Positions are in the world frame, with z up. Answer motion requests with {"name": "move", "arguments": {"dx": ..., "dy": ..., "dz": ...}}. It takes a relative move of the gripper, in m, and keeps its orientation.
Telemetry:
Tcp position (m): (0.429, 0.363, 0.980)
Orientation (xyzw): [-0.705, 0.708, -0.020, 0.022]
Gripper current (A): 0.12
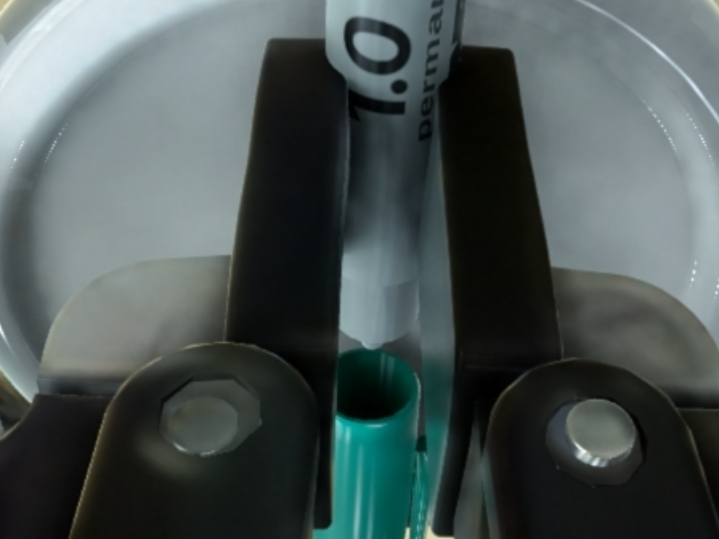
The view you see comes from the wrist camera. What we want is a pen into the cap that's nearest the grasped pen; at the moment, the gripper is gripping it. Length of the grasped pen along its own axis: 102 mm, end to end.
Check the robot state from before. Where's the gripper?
(0.429, 0.363, 0.980)
